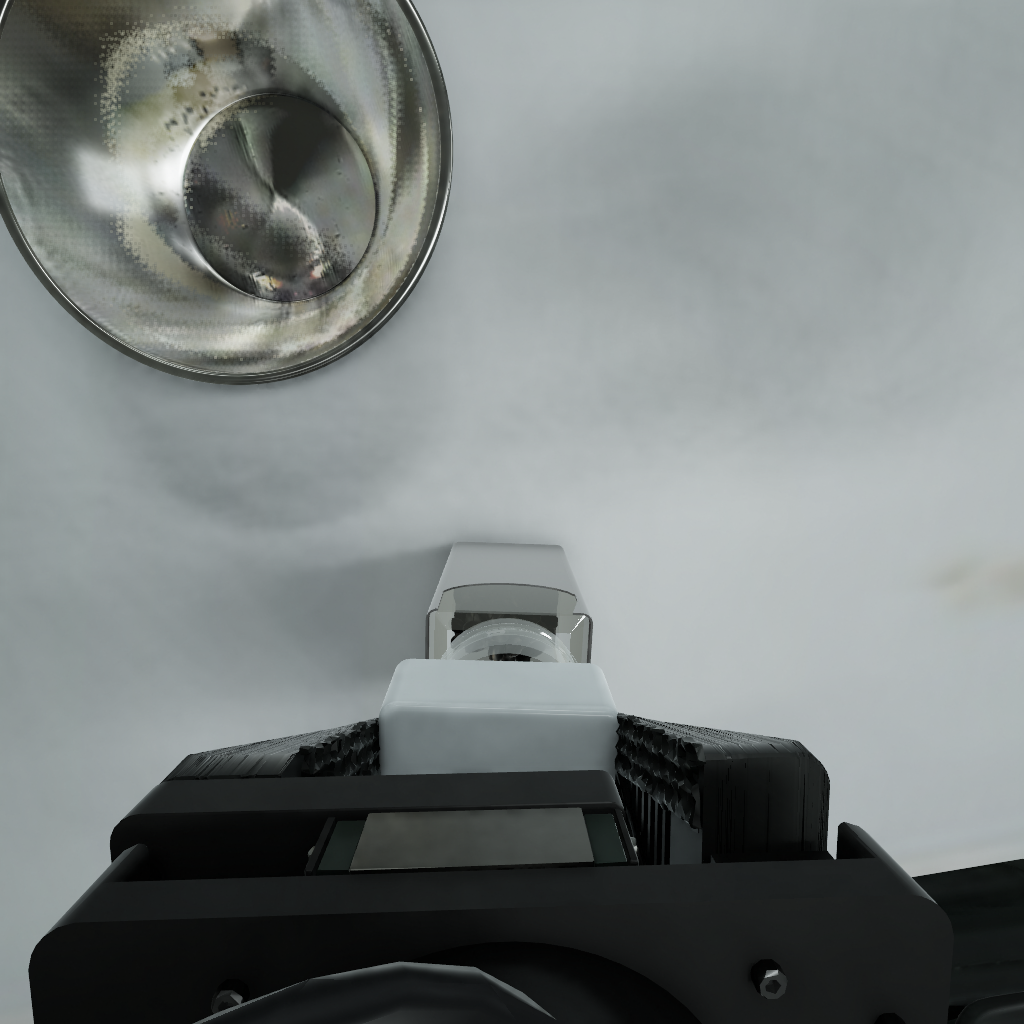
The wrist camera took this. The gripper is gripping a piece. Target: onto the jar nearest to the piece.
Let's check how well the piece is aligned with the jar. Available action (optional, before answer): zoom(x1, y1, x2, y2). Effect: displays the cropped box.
zoom(320, 580, 650, 910)
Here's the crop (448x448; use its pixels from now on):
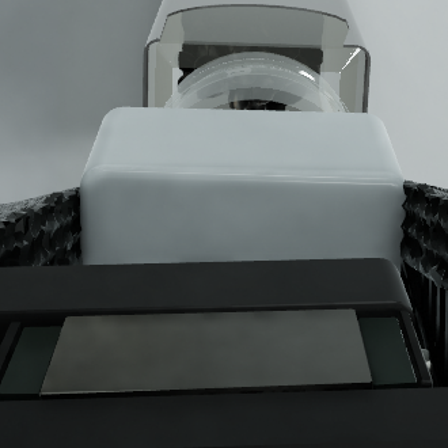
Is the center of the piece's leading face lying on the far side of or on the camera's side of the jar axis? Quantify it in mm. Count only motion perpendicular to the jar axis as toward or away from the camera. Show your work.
Leading end at [240, 236], jar at [254, 190]
Gap along the axis ≈ 17.3 mm
Pushed straight on, it lands at [241, 193]
Its miss has a component of 2.9 px away from the camera
Scale that way ≈ 3.86 px/mm
Offset = 2.9 / 3.86 = 0.8 mm
Final answer: Far side, 0.8 mm
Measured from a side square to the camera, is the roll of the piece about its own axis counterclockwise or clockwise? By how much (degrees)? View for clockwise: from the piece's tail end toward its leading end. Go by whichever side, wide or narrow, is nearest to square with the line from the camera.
Clockwise, 1 degree
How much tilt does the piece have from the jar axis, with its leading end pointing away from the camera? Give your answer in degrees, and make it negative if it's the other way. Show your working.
Leading end at [240, 236]
10 mm back along its center line: [240, 266]
If it were straight, that would be at [239, 265]
The difference has a component of 1.3 px away from the camera
At about 4.42 px/mm, that's 1.3 / 4.42 = 0.3 mm
Its tail end leans asin(0.3 / 10) = 2° that way, so its leading end points towards the camera
Final answer: -2
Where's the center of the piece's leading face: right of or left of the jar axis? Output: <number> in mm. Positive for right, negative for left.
-2.9
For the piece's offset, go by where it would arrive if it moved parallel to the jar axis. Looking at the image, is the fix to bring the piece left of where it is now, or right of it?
The fix is to bring it right.
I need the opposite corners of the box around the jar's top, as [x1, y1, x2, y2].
[145, 88, 361, 286]
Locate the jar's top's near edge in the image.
[255, 86]
